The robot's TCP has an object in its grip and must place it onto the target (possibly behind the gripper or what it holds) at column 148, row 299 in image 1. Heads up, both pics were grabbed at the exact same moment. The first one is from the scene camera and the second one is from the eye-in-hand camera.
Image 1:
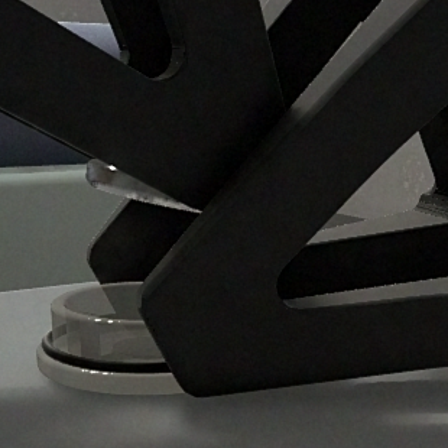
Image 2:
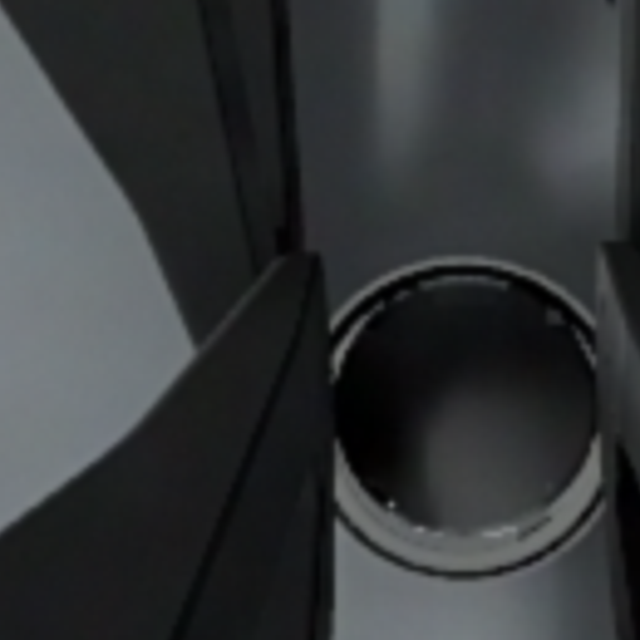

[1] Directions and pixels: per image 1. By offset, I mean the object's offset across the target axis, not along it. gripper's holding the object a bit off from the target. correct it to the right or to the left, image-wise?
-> to the left
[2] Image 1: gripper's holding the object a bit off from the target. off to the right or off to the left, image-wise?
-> to the right
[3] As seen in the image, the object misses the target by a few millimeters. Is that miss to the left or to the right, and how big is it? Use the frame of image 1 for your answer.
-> To the right, 2.2 mm
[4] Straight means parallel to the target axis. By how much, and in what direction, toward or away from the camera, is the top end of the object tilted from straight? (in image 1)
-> 3° away from the camera
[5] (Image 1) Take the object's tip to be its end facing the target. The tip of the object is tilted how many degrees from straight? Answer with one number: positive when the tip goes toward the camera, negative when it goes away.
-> +3°
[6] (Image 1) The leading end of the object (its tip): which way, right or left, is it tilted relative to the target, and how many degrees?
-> Left, 11°
